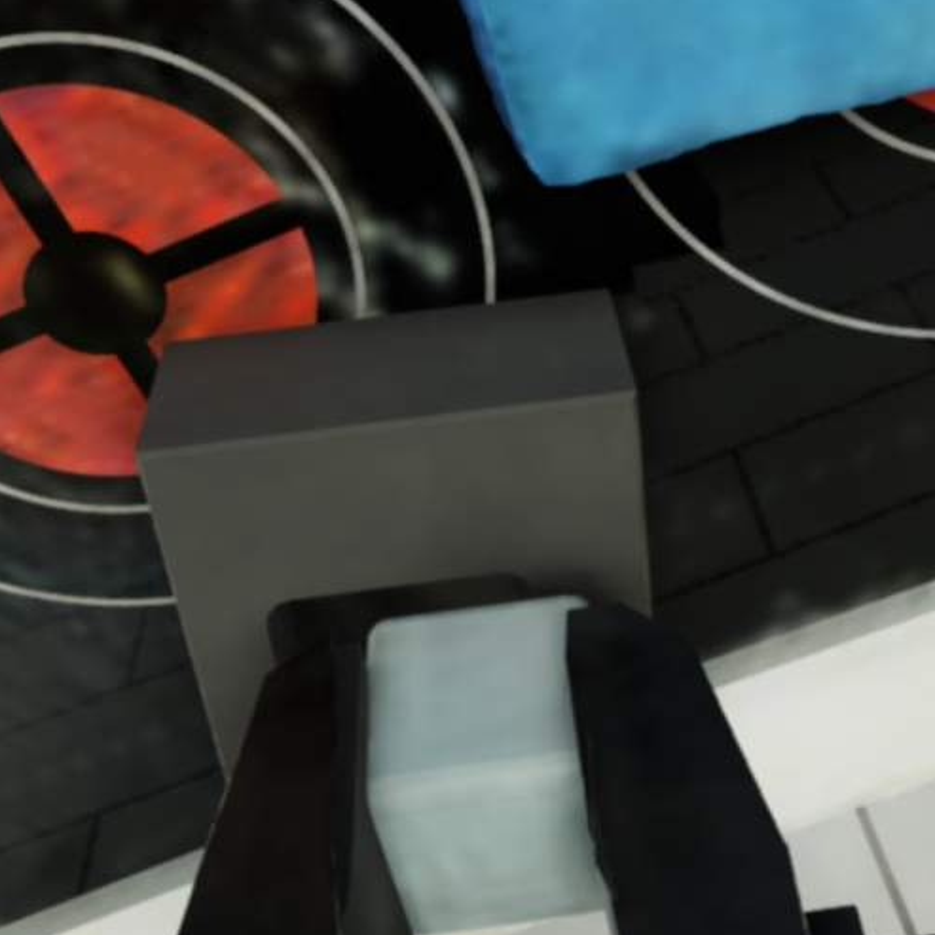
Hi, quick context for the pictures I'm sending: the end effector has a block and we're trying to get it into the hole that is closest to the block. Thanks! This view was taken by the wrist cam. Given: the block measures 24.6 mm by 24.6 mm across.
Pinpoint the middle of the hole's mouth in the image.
(413, 686)
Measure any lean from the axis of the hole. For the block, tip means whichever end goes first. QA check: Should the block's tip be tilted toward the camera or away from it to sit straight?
The tip should be tilted 5.2° away from the camera.
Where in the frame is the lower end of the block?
(492, 674)
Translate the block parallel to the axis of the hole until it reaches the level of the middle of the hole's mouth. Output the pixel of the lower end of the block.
(490, 647)
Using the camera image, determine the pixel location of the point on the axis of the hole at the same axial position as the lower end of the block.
(413, 713)
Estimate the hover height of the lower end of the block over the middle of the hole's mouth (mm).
4.5 mm
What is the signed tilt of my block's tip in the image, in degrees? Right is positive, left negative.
1.8°
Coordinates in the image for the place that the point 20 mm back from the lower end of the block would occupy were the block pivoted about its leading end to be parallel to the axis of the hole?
(504, 810)
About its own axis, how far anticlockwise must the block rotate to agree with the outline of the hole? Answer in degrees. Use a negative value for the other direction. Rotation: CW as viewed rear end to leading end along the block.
-2.2
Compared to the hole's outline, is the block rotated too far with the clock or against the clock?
against
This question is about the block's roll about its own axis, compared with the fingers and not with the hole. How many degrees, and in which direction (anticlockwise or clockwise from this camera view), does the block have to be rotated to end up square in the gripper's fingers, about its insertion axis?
1.7°, anticlockwise
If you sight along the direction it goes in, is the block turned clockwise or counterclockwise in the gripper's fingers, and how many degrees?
Clockwise, 1.7 degrees
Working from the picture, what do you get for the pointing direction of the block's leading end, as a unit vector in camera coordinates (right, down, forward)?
[-0.08, -0.57, 0.82]
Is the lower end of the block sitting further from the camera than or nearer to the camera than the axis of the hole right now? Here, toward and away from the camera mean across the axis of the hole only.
Nearer
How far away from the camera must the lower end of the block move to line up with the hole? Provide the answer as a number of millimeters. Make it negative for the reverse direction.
5.1
